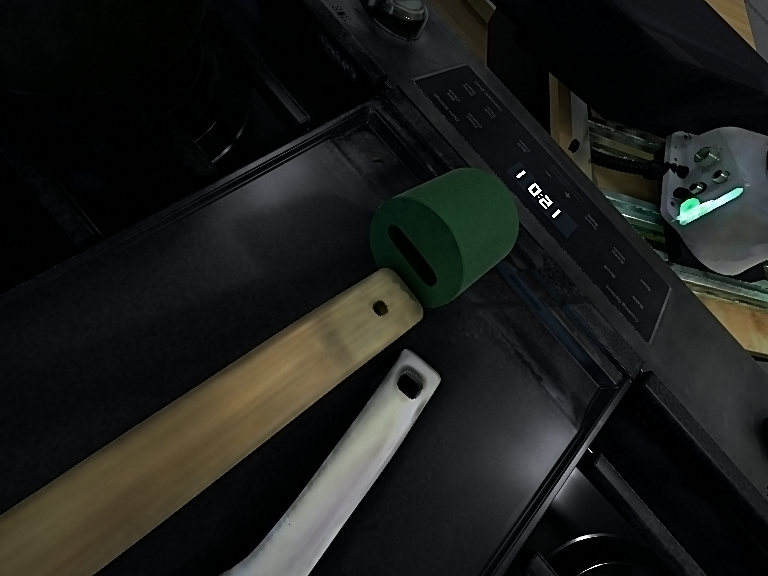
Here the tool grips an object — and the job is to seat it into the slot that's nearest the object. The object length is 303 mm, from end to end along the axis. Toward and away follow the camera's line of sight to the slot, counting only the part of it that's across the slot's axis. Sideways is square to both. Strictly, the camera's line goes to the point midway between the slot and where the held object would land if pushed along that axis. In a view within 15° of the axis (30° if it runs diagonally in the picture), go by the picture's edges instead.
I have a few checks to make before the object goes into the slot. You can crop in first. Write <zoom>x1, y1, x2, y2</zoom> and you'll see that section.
<zoom>170, 200, 440, 470</zoom>
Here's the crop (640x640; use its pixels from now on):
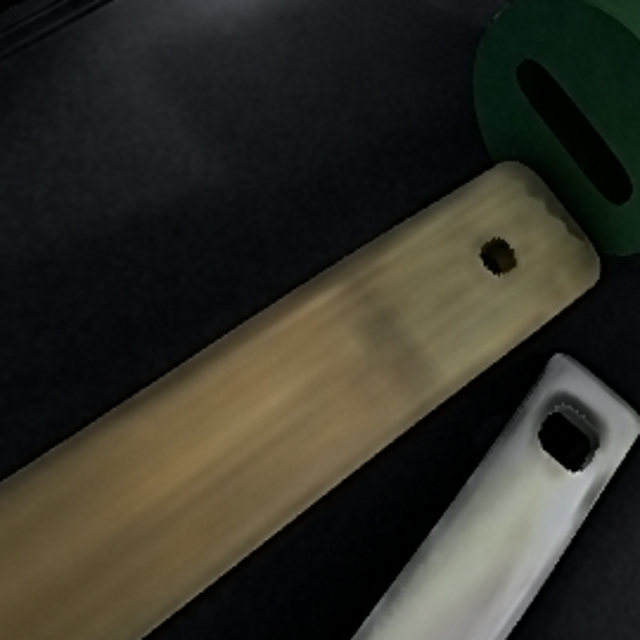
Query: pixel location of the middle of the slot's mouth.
(573, 131)
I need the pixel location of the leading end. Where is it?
(558, 215)
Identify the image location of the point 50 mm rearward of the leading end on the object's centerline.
(338, 375)
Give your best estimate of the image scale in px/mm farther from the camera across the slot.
4.2
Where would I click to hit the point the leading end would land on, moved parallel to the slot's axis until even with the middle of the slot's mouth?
(564, 211)
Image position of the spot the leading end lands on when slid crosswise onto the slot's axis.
(566, 135)
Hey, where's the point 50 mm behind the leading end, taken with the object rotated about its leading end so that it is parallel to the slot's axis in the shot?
(332, 374)
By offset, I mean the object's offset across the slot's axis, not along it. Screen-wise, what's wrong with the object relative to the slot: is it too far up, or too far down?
It's too far down on the screen.
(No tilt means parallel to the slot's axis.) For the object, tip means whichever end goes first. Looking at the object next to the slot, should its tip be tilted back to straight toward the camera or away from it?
Its tip should be tilted back toward the camera.
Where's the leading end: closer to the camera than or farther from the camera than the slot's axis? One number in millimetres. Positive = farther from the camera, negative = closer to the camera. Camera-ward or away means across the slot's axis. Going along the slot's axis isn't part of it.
13.1
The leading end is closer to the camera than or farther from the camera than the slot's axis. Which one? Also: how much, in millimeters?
Farther, 13.1 mm
